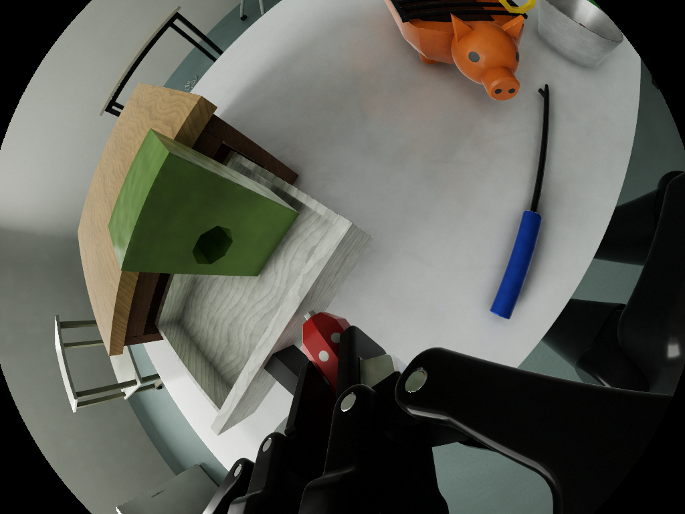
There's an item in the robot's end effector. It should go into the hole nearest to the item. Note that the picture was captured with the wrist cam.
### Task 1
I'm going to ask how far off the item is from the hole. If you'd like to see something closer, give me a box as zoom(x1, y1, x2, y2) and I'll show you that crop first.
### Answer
zoom(130, 170, 360, 400)
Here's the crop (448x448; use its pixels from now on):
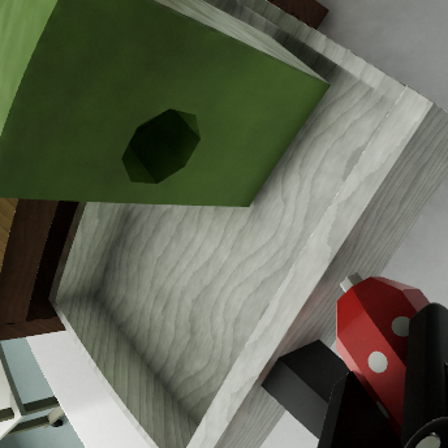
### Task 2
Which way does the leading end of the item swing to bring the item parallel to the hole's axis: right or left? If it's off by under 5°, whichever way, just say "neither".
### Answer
Left
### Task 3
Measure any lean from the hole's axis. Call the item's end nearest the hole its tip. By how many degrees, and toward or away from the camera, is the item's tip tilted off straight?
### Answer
6 degrees, away from the camera.
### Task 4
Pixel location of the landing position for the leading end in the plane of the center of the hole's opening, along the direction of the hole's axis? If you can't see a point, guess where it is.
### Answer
[214, 142]
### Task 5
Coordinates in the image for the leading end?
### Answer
[349, 279]
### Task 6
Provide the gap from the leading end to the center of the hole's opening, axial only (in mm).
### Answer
55.5 mm
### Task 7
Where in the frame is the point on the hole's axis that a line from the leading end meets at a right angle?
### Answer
[300, 305]
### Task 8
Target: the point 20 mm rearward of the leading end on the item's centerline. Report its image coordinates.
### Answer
[397, 347]
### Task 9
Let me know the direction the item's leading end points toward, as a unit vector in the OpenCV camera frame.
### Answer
[-0.58, -0.68, 0.45]
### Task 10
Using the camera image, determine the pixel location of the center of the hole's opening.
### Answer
[162, 148]
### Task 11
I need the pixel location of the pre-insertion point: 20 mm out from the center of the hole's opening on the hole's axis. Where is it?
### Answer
[202, 197]
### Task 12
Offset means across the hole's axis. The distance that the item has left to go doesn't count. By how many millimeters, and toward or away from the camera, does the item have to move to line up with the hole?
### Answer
13.4 mm toward the camera.
